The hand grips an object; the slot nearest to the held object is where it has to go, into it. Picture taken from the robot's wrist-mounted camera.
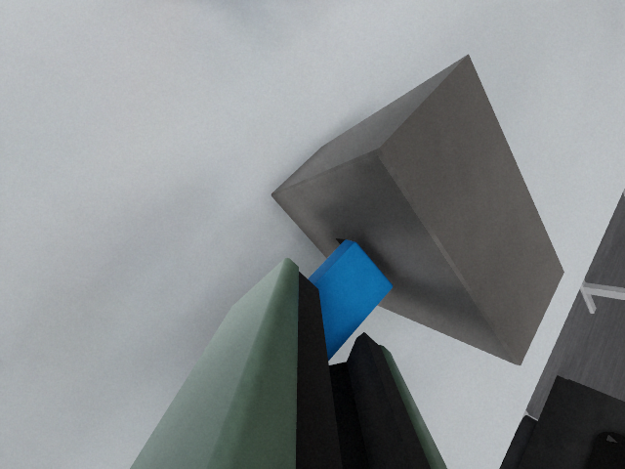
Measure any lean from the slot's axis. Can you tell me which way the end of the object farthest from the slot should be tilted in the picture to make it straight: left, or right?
Right

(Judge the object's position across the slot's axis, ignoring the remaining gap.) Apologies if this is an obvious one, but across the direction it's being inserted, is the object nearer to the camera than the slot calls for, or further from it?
nearer

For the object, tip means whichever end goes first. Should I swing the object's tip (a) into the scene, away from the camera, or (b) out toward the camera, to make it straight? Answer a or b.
a

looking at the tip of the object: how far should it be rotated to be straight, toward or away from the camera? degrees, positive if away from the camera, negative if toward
+7°

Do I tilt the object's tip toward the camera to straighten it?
No.

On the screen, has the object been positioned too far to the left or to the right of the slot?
It has been positioned too far to the right.
